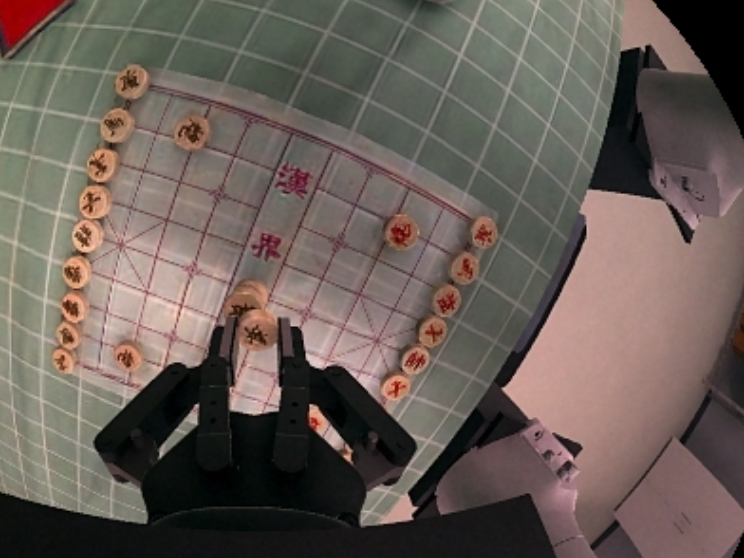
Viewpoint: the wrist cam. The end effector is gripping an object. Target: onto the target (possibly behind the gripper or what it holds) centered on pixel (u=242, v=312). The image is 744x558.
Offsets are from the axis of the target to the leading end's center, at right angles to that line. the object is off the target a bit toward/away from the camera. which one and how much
away, 3.3 mm
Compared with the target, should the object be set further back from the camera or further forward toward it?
Further forward
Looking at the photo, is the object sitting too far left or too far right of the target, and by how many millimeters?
Too far right, 11.1 mm
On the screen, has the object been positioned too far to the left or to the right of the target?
It has been positioned too far to the right.
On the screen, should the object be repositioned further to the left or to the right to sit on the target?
It should be repositioned further to the left.
